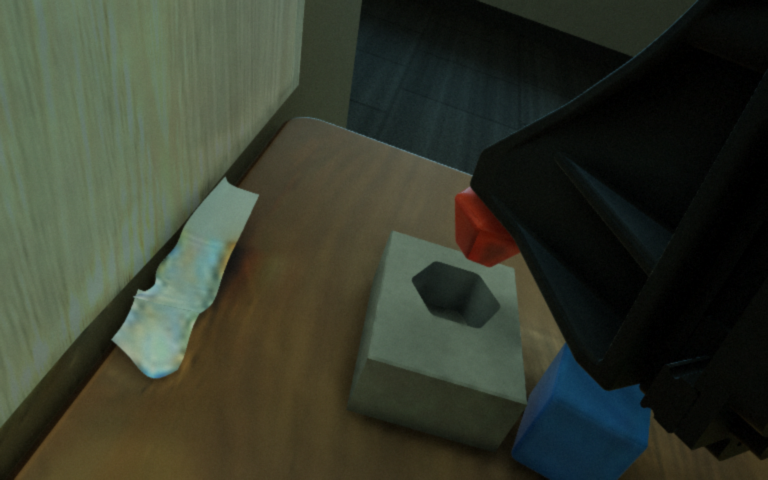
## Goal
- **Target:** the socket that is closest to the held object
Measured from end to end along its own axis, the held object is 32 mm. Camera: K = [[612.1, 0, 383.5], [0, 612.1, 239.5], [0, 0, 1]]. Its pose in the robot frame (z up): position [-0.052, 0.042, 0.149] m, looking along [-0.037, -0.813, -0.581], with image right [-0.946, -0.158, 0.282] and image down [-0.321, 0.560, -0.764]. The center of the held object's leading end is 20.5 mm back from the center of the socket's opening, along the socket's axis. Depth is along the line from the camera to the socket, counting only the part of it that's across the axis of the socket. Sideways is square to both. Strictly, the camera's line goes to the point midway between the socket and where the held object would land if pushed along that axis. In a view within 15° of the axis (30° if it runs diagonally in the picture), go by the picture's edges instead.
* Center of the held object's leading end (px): [477, 250]
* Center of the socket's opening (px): [456, 293]
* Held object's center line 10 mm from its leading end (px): [492, 226]
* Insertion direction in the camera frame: [-0.28, 0.76, 0.58]
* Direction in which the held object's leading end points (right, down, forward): [-0.36, 0.73, 0.58]
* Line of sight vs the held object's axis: 57.7°
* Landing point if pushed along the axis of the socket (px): [454, 297]
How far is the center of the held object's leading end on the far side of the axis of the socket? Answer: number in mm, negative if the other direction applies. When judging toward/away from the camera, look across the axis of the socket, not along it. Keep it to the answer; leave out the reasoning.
-2.5
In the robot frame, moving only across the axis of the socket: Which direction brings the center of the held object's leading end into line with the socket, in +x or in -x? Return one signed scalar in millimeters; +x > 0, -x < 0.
-0.5
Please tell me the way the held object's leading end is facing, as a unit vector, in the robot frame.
[0.09, -0.01, -1.00]
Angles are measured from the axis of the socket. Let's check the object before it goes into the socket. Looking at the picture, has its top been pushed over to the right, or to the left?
Right
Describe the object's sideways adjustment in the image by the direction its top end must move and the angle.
Left, 5.0°
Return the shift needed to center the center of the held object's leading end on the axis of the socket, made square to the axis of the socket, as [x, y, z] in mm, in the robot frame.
[-0.5, -2.4, 0.0]
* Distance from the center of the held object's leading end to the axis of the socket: 2.5 mm
